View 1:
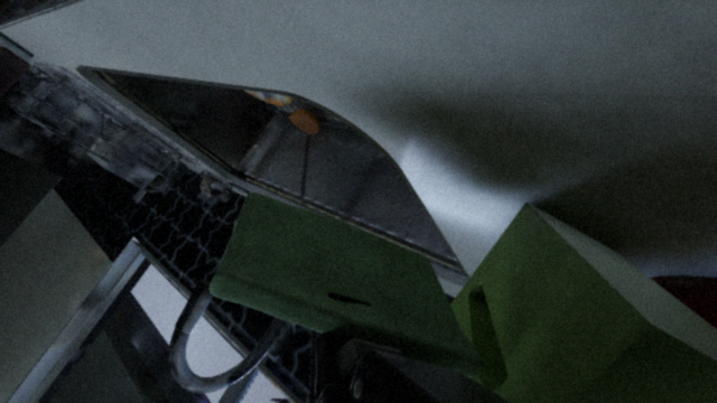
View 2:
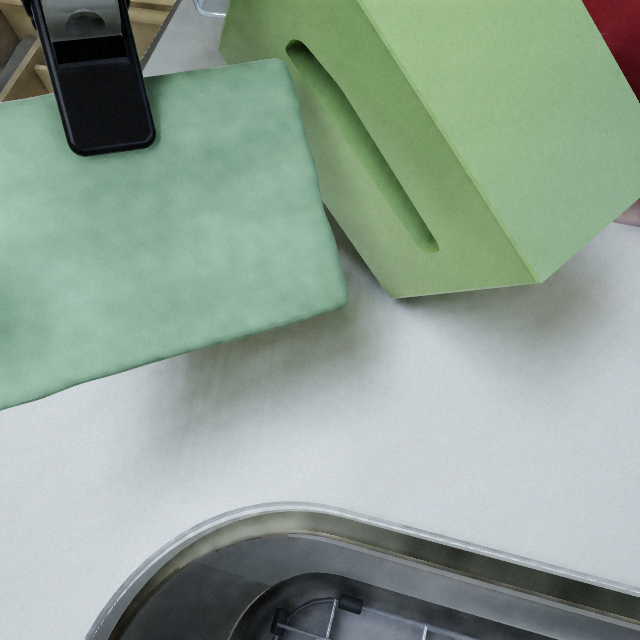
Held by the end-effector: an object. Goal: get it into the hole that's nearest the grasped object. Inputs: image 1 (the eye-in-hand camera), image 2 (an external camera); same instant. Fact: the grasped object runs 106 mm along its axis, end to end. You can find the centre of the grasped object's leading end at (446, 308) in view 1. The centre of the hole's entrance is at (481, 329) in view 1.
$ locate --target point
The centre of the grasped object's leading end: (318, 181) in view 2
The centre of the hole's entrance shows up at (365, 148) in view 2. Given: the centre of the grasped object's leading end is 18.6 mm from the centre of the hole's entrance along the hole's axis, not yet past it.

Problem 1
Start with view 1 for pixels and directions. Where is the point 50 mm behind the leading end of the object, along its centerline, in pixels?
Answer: (353, 277)
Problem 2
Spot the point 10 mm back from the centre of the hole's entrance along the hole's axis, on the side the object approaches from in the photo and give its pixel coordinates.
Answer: (462, 318)
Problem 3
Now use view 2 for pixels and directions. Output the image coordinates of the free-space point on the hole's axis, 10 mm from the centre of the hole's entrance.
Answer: (341, 166)
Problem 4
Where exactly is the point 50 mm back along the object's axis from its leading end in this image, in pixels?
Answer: (152, 219)
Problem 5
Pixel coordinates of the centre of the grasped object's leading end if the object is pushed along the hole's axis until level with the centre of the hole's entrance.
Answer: (364, 148)
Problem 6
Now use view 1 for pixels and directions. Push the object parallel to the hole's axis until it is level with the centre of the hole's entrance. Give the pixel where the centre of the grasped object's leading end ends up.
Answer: (481, 329)
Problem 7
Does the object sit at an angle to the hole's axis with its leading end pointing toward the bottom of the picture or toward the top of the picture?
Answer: Up
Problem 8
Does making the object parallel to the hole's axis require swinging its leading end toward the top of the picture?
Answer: No
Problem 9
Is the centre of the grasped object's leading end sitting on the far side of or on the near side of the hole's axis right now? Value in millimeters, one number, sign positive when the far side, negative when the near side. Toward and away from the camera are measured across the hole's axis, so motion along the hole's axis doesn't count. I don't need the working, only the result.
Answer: -0.4
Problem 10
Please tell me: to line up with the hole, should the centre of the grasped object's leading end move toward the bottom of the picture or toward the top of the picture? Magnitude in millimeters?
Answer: Down, 0.1 mm
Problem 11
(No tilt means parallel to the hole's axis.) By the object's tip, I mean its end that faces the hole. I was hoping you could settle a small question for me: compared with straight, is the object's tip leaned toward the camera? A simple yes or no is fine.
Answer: No
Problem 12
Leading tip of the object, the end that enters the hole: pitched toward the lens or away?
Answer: Away
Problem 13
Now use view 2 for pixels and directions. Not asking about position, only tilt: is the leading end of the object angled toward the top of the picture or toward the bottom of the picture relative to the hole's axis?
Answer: Down
